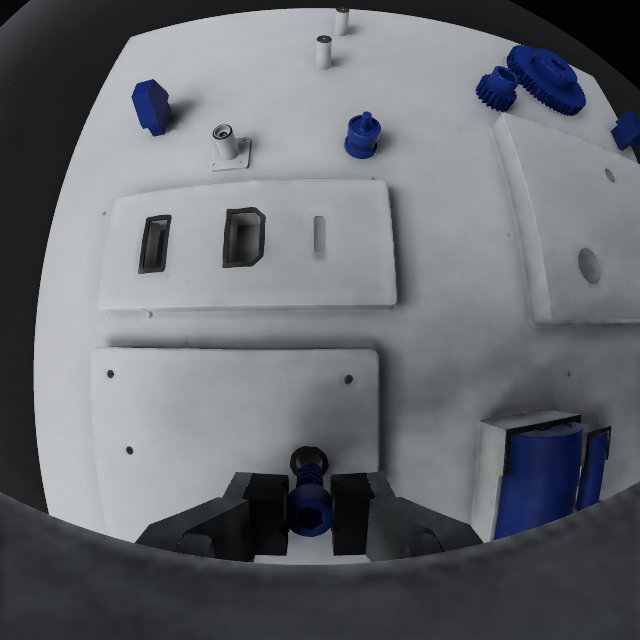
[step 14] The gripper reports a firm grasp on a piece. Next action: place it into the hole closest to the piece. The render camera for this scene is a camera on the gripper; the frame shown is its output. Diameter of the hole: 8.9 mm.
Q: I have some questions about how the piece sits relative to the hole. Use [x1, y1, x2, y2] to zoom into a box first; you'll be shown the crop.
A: [280, 440, 380, 540]
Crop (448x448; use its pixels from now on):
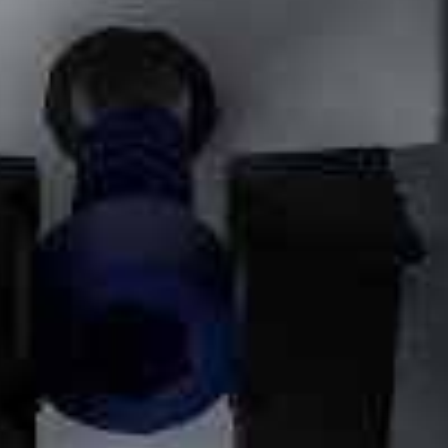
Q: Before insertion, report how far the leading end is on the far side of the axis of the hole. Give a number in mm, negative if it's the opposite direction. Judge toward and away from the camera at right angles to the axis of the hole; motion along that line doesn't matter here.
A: 2.4
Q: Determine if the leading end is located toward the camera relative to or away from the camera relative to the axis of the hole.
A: Away
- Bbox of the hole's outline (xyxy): [71, 51, 189, 159]
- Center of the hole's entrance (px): (130, 106)
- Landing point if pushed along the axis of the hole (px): (134, 135)
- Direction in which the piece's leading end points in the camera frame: [-0.02, 0.02, 1.00]
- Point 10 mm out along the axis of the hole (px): (127, 148)
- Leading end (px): (134, 145)
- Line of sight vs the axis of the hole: 18°
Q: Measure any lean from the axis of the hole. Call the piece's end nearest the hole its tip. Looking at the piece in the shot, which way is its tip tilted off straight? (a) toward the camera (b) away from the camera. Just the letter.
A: a
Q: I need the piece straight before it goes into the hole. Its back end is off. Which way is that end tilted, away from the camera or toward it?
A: Away from the camera.
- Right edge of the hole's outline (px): (189, 108)
